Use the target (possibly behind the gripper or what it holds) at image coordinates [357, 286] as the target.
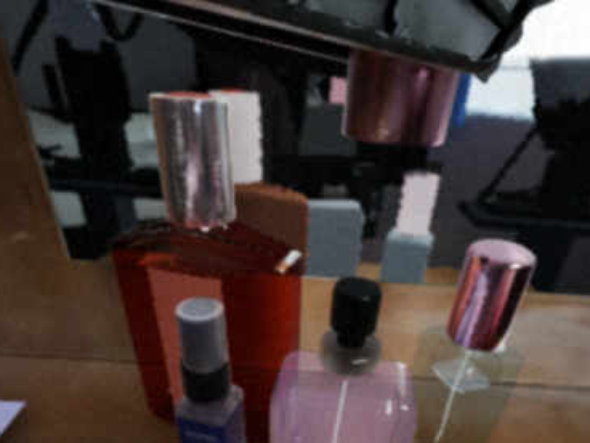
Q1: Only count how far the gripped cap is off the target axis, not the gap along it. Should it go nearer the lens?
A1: Yes
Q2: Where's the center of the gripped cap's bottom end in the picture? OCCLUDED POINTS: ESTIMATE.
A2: [392, 137]
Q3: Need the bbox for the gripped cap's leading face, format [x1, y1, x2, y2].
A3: [342, 130, 444, 146]
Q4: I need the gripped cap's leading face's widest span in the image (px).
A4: 103 px
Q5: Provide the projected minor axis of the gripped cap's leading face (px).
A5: 14 px
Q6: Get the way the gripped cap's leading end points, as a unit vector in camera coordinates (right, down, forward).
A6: [-0.06, 0.83, 0.55]
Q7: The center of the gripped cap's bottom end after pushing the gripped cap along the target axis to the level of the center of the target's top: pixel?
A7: [369, 285]
